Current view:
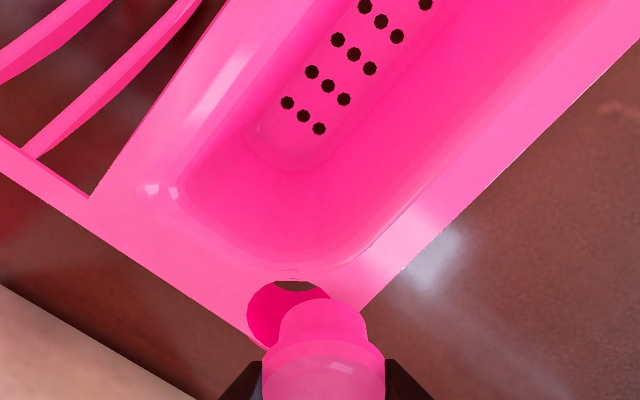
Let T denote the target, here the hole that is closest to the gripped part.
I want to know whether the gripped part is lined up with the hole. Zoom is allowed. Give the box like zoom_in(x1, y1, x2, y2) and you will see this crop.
zoom_in(130, 110, 420, 400)
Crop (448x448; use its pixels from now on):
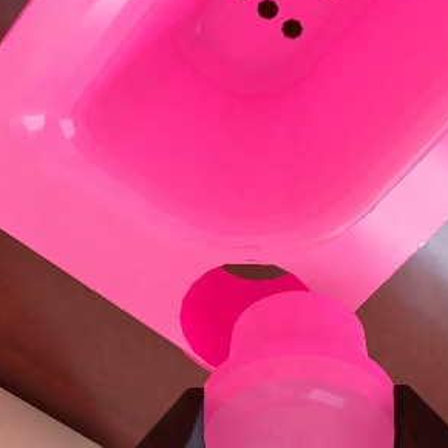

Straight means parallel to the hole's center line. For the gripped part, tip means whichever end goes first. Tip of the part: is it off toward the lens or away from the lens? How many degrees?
Toward the lens, 9°

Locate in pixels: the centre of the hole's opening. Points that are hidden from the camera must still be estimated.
x=250, y=319

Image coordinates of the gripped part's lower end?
x=298, y=341

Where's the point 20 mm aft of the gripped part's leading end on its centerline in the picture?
x=299, y=445

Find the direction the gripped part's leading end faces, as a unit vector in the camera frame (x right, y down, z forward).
[0.00, -0.50, 0.87]

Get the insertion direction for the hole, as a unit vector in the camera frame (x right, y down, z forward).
[0.00, -0.36, 0.93]

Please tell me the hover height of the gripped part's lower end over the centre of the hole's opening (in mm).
5.7 mm

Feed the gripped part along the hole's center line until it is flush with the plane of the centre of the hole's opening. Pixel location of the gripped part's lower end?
x=297, y=321
